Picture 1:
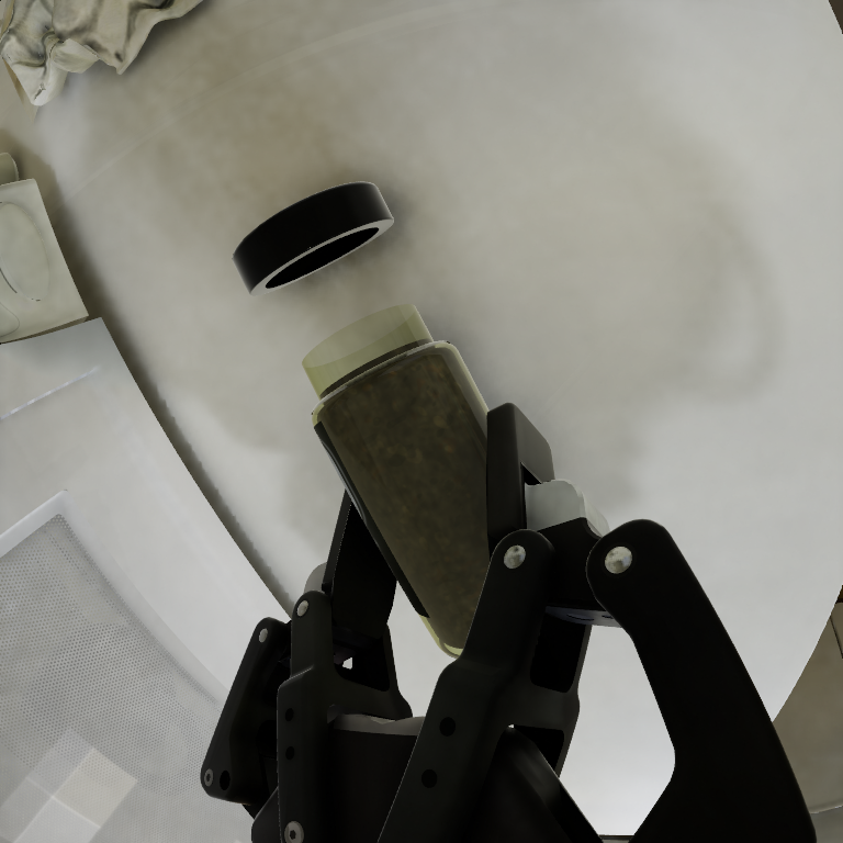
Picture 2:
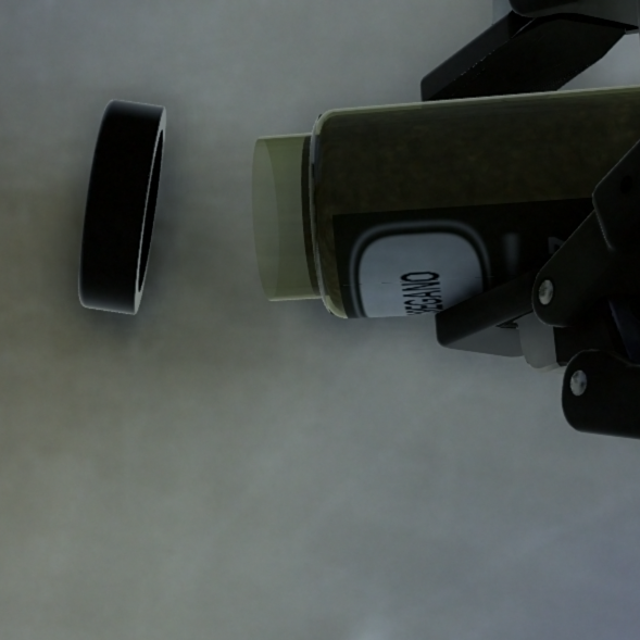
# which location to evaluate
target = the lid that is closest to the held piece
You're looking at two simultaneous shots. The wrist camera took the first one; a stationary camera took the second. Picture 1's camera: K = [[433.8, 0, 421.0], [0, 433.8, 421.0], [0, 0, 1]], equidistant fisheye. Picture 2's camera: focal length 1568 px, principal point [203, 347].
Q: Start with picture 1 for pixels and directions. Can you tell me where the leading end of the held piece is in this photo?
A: [359, 336]
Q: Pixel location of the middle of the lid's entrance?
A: [322, 258]
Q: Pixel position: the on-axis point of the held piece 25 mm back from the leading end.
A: [401, 418]
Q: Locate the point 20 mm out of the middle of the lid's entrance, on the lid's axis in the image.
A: [354, 320]
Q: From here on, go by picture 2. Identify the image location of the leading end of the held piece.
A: [265, 219]
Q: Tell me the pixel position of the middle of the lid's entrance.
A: [150, 211]
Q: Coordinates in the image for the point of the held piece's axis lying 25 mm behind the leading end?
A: [384, 211]
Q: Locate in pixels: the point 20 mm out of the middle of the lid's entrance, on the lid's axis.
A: [243, 224]
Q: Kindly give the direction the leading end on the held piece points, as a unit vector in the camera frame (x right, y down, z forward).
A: [-0.98, 0.05, 0.20]
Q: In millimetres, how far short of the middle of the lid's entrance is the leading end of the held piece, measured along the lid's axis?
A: 24 mm
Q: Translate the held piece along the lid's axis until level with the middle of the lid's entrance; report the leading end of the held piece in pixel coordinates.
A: [151, 202]
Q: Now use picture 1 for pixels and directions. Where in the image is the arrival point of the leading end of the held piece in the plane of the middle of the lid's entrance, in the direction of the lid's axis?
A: [318, 258]
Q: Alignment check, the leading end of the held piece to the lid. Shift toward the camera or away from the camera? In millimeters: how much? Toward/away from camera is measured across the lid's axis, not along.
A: 3 mm away
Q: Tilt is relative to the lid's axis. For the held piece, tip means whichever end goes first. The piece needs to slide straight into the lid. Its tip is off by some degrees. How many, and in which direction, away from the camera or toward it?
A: 15 degrees, away from the camera.
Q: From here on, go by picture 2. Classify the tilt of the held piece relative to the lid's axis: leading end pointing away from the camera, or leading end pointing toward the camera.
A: Away
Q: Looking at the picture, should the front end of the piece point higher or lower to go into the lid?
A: higher
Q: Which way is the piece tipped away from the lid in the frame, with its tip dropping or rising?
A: dropping
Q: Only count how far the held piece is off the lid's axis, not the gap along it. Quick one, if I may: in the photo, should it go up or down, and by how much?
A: Down, 2 mm
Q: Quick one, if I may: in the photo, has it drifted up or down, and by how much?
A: Up, 2 mm
